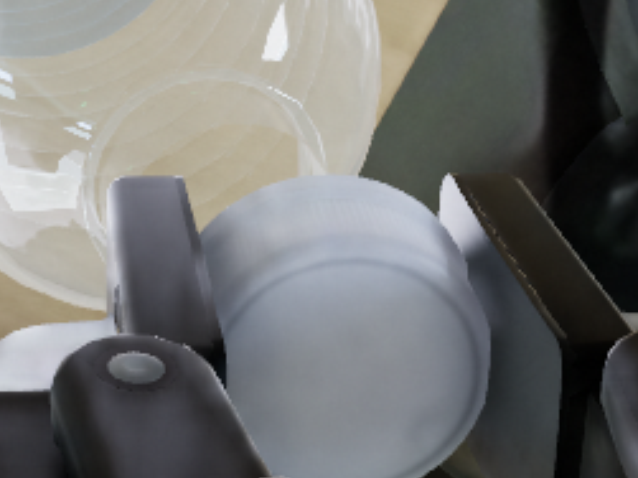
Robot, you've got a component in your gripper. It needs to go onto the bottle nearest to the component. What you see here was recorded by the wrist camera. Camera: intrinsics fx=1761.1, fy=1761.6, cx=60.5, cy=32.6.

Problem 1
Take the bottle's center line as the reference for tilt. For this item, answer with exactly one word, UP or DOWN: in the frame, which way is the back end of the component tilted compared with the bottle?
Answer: DOWN
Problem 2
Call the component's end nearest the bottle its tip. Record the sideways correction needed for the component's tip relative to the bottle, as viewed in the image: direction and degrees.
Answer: Left, 8°
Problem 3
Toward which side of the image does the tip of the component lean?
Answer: Right
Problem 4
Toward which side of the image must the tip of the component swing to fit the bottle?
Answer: Left
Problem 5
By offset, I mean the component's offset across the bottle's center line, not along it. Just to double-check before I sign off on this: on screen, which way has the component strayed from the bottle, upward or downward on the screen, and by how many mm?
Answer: Upward, 1 mm
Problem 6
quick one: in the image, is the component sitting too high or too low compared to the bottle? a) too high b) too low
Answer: a
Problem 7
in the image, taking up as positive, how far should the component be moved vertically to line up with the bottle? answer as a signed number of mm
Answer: -1 mm
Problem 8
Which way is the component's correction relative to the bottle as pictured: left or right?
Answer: Left
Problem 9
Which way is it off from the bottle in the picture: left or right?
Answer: Right
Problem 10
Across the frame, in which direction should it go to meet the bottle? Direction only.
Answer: left
